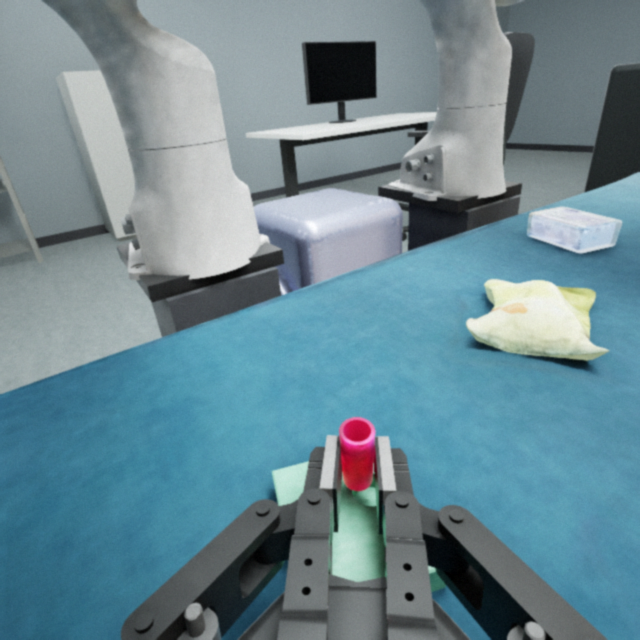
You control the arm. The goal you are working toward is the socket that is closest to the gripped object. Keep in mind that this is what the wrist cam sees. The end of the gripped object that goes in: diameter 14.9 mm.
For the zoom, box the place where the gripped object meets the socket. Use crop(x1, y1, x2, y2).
crop(270, 380, 410, 520)
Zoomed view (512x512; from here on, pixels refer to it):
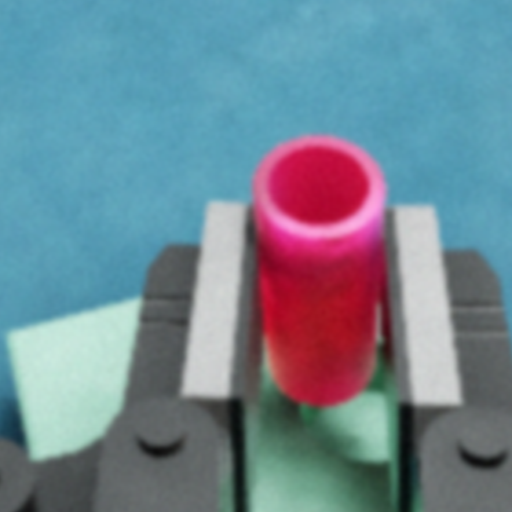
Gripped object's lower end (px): (321, 361)
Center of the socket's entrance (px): (371, 398)
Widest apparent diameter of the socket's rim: 146 px
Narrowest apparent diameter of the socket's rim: 120 px
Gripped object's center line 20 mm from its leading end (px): (319, 266)
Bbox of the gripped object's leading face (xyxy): [267, 315, 375, 410]
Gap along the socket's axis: 4 mm
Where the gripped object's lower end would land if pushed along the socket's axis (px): (322, 384)
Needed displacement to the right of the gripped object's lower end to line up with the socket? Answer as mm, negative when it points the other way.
7
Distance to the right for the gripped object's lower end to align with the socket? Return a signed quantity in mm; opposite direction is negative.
7
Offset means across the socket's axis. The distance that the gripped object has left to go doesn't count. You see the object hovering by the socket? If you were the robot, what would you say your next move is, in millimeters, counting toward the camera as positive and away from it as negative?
+2 mm
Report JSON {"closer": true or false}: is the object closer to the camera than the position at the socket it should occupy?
{"closer": false}
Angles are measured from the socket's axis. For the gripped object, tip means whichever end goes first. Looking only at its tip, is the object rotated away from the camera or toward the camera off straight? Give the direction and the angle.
Away from the camera, 6°
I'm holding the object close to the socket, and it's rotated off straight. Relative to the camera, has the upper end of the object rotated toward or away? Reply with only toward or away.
toward
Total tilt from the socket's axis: 6°
